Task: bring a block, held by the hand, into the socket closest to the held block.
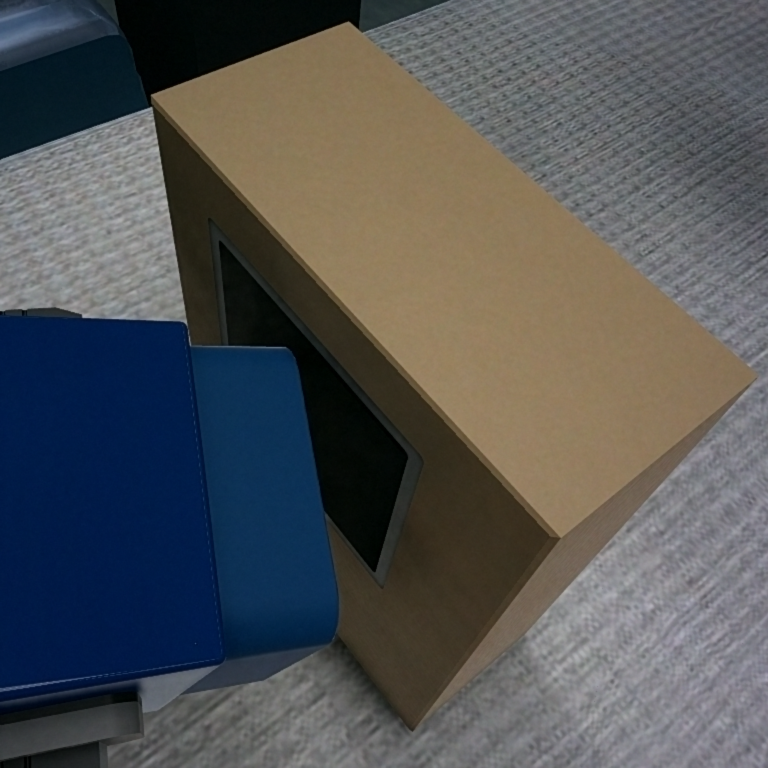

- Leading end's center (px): (273, 521)
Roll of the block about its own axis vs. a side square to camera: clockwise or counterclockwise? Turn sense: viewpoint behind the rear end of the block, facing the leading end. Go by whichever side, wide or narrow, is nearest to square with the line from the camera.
Counterclockwise
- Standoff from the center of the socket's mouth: 19.2 mm
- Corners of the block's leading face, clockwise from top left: (294, 331), (347, 635), (255, 685), (224, 446)
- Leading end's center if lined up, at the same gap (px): (232, 462)
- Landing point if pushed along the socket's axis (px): (343, 474)
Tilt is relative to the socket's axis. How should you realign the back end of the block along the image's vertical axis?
Tilt it down
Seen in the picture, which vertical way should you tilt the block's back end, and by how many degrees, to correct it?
Down, 28°
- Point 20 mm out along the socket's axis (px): (229, 464)
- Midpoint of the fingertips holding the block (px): (121, 524)
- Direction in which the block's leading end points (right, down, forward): [0.90, 0.00, 0.44]
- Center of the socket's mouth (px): (302, 419)
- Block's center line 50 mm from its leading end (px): (19, 541)
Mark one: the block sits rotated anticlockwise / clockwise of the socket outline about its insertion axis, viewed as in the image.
clockwise
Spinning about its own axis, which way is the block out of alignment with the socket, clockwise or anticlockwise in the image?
It's out clockwise.
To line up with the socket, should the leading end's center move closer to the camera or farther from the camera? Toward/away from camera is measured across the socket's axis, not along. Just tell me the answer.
Farther
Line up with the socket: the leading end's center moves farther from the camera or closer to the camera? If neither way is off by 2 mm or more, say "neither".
Farther
